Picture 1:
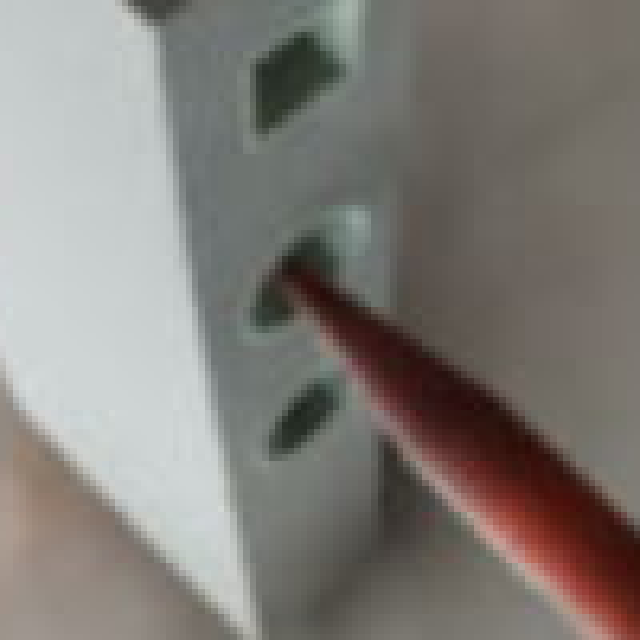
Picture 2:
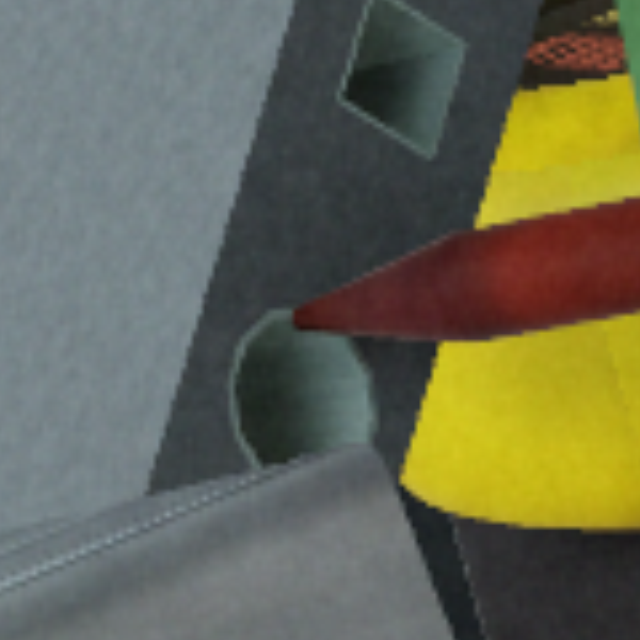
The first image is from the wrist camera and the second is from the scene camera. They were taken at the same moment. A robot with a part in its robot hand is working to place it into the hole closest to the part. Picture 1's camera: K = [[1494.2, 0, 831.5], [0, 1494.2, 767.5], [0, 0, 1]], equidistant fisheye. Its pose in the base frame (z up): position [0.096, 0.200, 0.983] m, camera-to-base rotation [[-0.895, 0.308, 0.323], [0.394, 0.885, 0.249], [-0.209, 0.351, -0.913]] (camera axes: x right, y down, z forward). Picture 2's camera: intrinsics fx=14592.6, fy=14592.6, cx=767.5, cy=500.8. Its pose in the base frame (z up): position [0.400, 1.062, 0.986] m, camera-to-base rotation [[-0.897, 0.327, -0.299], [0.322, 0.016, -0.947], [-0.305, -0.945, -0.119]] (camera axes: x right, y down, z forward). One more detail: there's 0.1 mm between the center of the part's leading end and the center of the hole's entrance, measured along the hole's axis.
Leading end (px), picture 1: [279, 261]
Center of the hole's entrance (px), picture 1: [305, 272]
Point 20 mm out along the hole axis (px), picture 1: [504, 456]
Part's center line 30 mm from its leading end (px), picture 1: [594, 562]
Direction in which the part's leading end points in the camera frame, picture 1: [-0.72, -0.69, -0.10]
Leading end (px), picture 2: [296, 320]
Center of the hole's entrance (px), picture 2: [303, 402]
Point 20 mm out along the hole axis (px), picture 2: [509, 362]
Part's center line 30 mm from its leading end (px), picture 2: [602, 261]
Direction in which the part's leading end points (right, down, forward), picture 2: [-0.65, 0.11, 0.75]
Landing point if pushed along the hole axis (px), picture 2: [295, 320]
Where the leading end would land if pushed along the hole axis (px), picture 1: [278, 260]
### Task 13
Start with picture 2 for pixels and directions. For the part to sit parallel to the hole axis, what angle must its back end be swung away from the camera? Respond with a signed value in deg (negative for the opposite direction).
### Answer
1
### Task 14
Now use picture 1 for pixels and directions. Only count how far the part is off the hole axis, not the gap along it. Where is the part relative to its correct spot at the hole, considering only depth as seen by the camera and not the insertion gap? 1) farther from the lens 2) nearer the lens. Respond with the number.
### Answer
2
